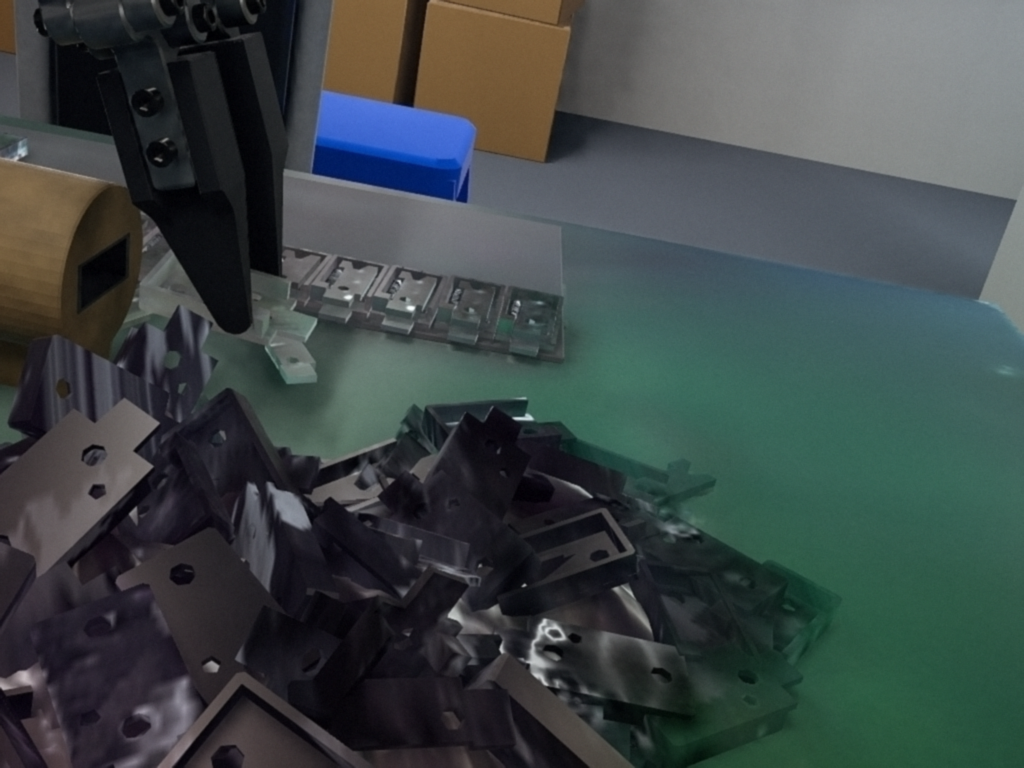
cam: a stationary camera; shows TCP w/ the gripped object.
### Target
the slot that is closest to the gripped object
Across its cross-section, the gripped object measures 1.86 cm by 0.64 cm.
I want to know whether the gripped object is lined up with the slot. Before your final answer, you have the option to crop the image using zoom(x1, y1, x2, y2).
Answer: zoom(0, 20, 440, 460)
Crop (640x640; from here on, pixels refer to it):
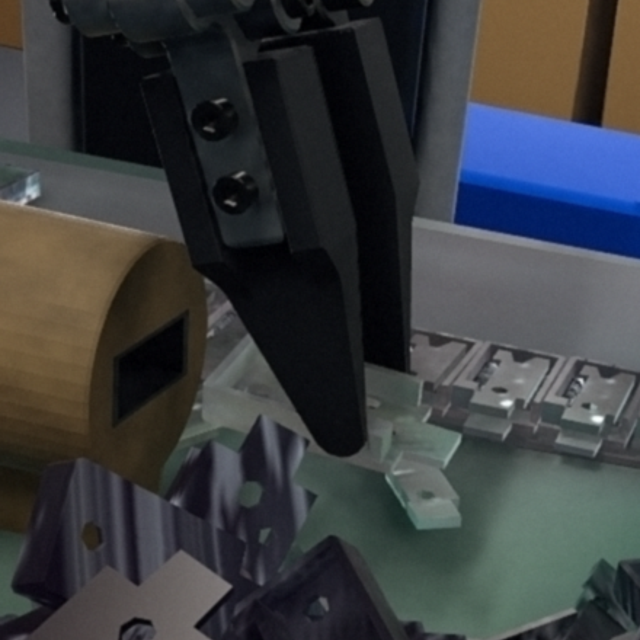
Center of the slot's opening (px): [152, 366]
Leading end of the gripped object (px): [226, 373]
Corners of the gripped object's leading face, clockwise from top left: [251, 329], [249, 362], [199, 419], [200, 385]
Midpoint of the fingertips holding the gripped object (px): [371, 433]
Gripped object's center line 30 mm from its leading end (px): [407, 425]
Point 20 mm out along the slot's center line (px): [270, 393]
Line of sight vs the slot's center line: 67°
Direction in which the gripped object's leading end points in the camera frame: [-0.96, -0.28, 0.02]
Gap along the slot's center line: 13.6 mm
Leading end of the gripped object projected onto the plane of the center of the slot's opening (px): [143, 354]
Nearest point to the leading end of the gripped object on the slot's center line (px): [233, 385]
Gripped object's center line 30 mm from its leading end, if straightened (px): [408, 414]
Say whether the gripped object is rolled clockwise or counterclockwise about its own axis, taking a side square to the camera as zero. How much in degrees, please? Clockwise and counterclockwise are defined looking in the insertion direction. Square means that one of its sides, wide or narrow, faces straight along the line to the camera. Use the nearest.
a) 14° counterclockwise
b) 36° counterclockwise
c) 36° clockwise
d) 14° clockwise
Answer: b
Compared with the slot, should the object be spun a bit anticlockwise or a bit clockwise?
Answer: clockwise
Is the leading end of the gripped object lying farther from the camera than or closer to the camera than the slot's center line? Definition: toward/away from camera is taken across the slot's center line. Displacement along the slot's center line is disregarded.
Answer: Closer
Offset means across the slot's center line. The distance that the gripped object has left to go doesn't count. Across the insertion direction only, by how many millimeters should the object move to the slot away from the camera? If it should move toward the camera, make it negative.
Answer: +3.9 mm
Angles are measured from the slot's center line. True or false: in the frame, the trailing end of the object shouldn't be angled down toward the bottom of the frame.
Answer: True
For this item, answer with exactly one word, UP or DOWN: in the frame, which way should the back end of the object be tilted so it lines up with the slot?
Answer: UP
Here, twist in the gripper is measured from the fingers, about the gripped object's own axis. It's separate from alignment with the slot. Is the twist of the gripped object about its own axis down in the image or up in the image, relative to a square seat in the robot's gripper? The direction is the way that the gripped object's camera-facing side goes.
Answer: Down
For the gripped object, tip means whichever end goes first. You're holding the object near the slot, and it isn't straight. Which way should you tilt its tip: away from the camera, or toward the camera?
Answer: away
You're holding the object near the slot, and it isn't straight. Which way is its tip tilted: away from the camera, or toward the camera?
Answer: toward
